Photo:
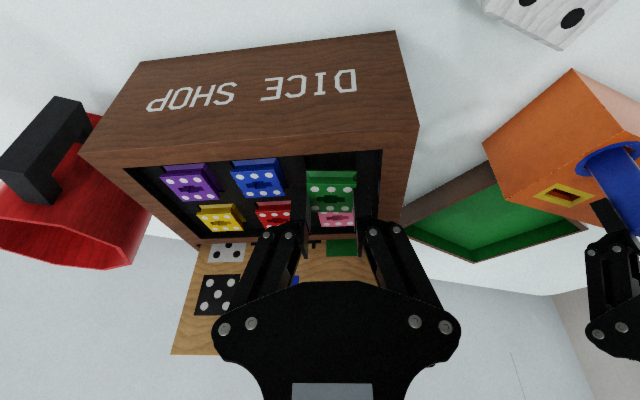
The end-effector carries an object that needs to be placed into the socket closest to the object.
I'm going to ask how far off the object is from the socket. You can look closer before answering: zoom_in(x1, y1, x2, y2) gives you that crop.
zoom_in(270, 110, 380, 220)
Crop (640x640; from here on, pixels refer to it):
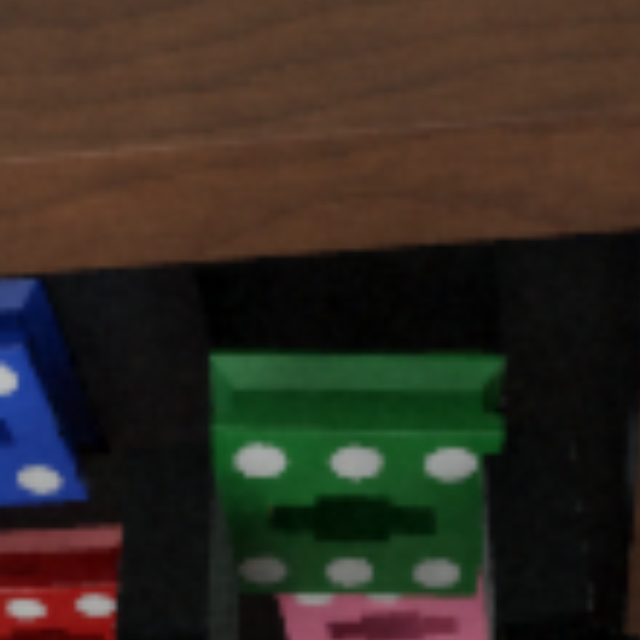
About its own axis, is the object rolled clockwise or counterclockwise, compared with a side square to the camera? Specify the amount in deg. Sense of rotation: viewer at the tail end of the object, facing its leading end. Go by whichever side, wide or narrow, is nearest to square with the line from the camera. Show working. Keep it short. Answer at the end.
Across its leading end, its midline runs from x=224, y=425 to x=480, y=429
Square to the camera, that would run from x=224, y=428 to x=481, y=426
So it's rolled about 2° clockwise
Answer: clockwise, 2 degrees
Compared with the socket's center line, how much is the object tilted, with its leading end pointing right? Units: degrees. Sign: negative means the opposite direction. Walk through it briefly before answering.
Leading end at x=352, y=427
10 mm back along its center line: x=352, y=511
If it were straight, that would be at x=352, y=514
The difference has a component of 0.6 px right
At about 10.9 px/mm, that's 0.6 / 10.9 = 0.1 mm
Its tail end leans asin(0.1 / 10) = 1° that way, so its leading end points left
Answer: -1
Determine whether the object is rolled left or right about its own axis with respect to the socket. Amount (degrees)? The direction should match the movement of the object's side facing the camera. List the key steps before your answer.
Across its leading end, its midline runs from x=224, y=425 to x=480, y=429
Matched to the socket, that would run from x=225, y=436 to x=481, y=418
So it's rolled about 8° right
Answer: right, 8 degrees
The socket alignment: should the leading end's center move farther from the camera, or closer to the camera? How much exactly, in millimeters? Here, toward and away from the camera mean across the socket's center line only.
farther, 0.1 mm
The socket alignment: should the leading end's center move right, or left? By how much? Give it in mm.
right, 0.5 mm
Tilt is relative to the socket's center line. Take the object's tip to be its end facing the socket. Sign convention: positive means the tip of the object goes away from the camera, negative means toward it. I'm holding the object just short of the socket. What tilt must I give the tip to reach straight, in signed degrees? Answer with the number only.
-3
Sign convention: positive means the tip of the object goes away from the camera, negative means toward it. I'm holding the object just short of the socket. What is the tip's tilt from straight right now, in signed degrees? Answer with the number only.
3
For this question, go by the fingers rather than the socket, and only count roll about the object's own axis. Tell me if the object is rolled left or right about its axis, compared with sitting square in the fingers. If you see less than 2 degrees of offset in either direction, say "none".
right
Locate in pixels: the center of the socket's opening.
x=357, y=353
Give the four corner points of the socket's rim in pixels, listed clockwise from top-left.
x=190, y=266, x=498, y=243, x=504, y=431, x=238, y=446
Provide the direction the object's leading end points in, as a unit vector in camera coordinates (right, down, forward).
[0.02, -0.80, 0.60]
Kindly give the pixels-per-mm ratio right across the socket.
10.2
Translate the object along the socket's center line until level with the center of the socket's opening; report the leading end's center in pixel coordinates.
x=352, y=353
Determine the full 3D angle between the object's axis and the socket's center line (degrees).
3 degrees
